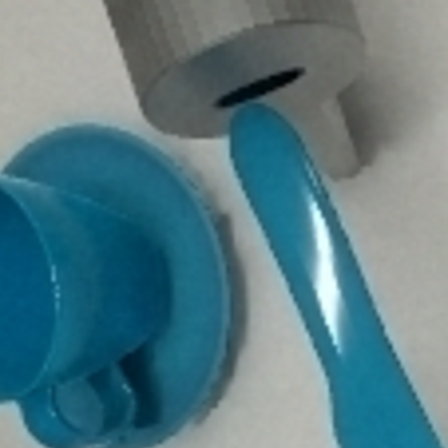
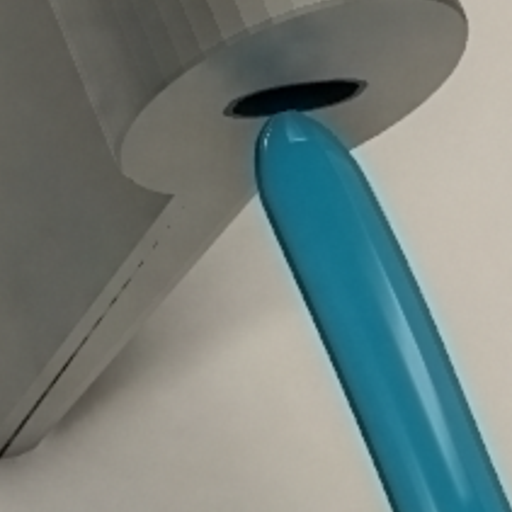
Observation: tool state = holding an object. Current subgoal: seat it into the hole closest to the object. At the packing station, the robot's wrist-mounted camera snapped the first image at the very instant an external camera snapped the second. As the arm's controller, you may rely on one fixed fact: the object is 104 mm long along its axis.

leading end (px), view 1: [245, 106]
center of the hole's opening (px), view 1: [259, 88]
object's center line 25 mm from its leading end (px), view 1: [311, 254]
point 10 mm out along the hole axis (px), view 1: [280, 149]
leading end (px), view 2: [281, 115]
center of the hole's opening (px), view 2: [296, 98]
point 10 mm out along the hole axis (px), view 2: [334, 187]
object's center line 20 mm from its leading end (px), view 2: [363, 304]
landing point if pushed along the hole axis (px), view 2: [274, 98]
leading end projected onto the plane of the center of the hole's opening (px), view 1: [241, 94]
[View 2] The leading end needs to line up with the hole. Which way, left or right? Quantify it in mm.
2 mm right
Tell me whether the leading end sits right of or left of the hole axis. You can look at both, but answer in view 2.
left
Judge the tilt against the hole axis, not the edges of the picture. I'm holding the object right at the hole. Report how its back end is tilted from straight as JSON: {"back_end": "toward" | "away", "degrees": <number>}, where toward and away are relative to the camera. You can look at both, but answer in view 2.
{"back_end": "away", "degrees": 7}
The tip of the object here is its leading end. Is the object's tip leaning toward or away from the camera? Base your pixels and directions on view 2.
It's leaning toward the camera.
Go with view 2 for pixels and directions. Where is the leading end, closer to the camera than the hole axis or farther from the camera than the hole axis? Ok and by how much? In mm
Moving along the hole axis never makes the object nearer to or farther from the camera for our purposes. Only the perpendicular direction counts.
2 mm closer
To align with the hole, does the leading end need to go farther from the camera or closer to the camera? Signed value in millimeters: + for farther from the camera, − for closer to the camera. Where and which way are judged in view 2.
2
